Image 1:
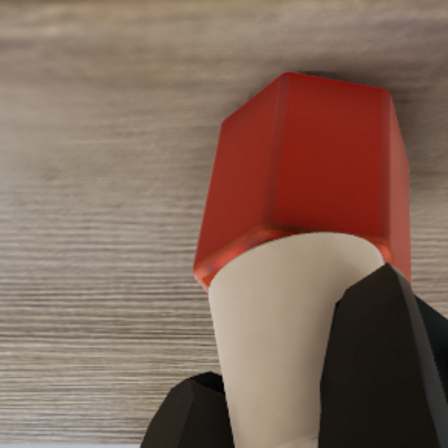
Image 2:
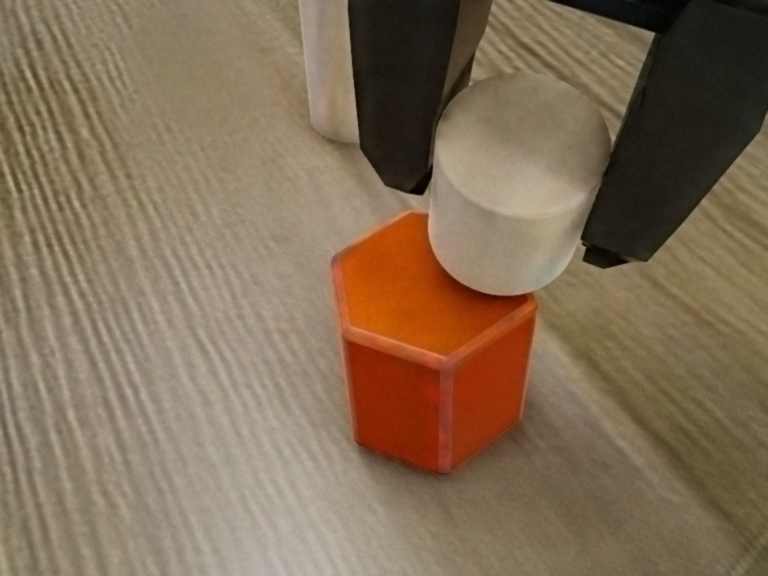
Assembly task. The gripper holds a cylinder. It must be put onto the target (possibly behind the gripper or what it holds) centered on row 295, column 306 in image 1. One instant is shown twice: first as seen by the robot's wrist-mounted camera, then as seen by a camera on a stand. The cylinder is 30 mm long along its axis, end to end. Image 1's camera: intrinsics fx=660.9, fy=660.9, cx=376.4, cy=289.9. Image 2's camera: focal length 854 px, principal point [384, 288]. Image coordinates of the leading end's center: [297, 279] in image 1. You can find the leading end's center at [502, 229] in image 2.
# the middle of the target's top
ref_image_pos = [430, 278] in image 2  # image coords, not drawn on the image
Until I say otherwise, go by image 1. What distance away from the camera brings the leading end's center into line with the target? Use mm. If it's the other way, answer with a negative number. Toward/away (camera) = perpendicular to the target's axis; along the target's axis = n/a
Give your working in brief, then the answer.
Image 1: leading end at [297, 279], target at [306, 295]
Image 2: leading end at [502, 229], target at [430, 278]
Let g be the gap along the axis, d the offset away from image 1's camera, and s the offset to the right in image 1
s ≈ -1.9 mm
In image 1 it looks -2.5 mm out along the axis: 0.85 g + 0.53 d = -2.5
In image 2 it looks 13.8 mm across the axis (right is positive): -0.94 d + 0.34 s = 13.8
Solving: g = 6.6 mm, d = -15.4 mm
Answer: 15.4

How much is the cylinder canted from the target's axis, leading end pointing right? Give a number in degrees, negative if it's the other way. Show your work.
Leading end at [297, 279]
10 mm back along its center line: [310, 334]
If it were straight, that would be at [292, 333]
The difference has a component of 18.1 px right
At about 6.4 px/mm, that's 18.1 / 6.4 = 2.8 mm
Its back end leans asin(2.8 / 10) = 16° that way, so its leading end points left
Answer: -16

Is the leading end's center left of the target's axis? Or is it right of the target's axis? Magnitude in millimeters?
left, 1.9 mm

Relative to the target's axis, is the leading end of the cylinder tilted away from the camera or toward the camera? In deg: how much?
toward, 4°

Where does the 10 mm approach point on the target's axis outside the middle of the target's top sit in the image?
[303, 342]

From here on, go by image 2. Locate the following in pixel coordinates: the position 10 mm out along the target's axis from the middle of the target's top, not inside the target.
[431, 242]

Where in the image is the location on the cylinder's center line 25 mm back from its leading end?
[517, 157]

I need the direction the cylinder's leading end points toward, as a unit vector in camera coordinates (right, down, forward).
[0.02, 0.42, 0.91]

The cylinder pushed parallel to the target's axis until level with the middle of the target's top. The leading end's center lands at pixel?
[499, 253]

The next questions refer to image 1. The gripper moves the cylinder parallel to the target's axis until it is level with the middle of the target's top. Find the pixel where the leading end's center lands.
[300, 246]
